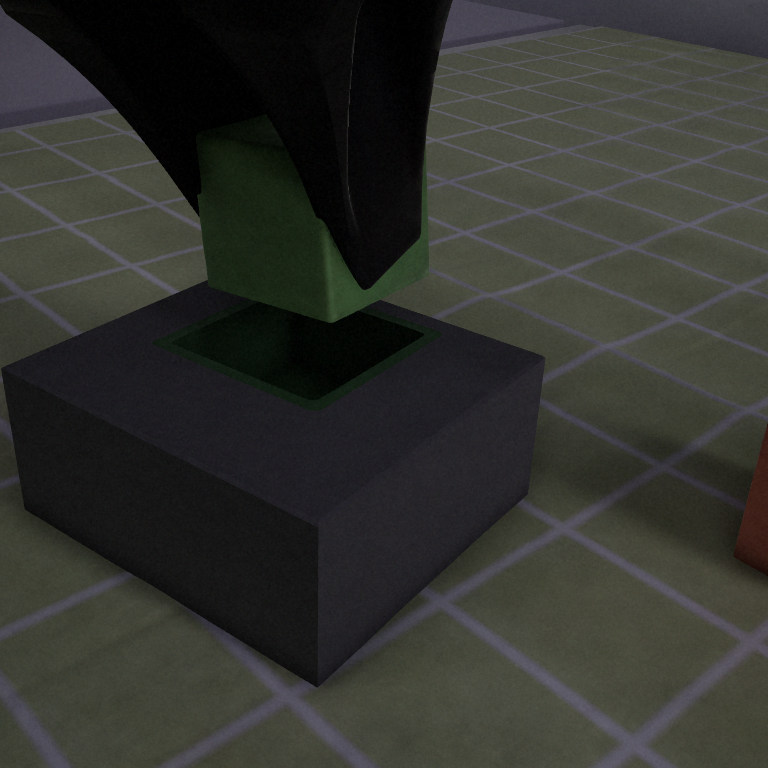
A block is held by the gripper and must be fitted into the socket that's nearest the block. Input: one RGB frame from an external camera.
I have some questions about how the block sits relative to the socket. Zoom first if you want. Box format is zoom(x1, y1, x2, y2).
zoom(100, 80, 570, 550)
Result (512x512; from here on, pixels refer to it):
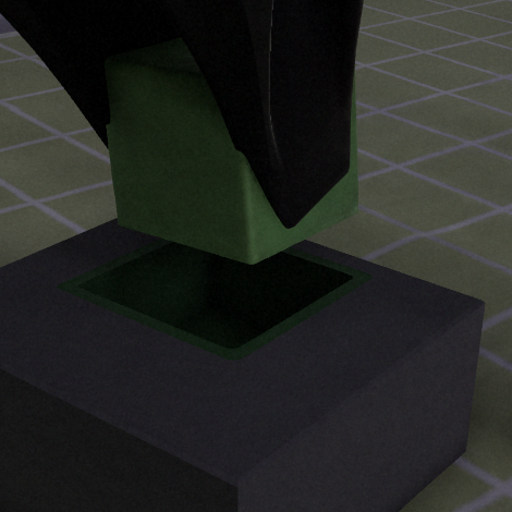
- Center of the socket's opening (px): (218, 281)
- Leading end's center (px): (239, 218)
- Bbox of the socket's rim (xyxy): [76, 224, 355, 352]
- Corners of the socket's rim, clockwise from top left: (76, 286), (207, 224), (355, 276), (232, 352)
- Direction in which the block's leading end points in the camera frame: [0.01, 0.89, 0.45]
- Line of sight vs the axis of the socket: 63 degrees
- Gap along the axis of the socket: 12 mm
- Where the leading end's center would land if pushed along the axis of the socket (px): (239, 271)
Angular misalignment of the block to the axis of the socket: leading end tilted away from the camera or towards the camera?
Towards
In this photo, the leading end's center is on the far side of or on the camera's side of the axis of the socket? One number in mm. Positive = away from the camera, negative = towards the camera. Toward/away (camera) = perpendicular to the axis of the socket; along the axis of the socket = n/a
5
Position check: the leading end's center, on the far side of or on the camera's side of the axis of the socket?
Far side
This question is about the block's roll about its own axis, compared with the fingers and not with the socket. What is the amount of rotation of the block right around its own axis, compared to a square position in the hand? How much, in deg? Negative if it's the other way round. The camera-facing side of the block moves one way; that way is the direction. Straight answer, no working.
-1
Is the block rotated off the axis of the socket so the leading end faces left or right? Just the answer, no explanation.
Right
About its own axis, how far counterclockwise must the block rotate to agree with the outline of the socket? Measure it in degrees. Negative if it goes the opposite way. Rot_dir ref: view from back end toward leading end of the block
1
